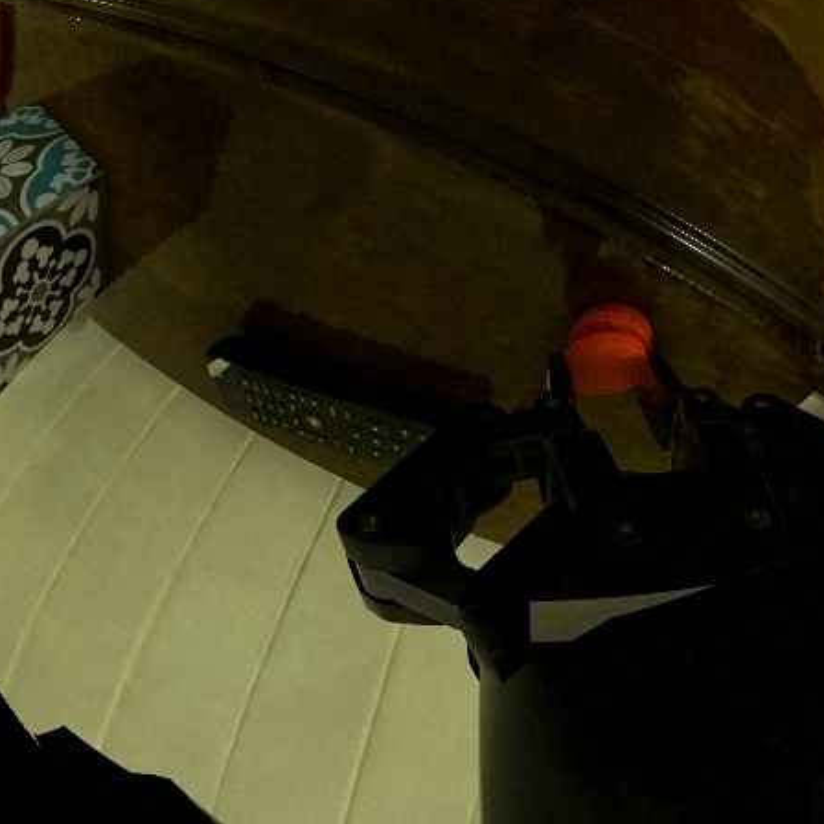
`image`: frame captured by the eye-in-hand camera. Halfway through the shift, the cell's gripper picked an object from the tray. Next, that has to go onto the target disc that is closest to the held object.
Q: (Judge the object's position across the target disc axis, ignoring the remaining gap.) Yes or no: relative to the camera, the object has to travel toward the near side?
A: No

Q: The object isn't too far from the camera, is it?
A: No, it isn't.

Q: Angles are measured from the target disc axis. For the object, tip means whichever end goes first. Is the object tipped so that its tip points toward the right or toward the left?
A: Its tip points toward the left.

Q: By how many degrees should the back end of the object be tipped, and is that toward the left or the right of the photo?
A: 9°, toward the left.

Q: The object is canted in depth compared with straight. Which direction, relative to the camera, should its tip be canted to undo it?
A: Away from the camera

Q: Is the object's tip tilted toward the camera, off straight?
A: Yes.
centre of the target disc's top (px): [608, 352]
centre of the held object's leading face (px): [604, 357]
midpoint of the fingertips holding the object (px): [602, 375]
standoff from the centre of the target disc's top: 7.4 mm
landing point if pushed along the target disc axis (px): [604, 345]
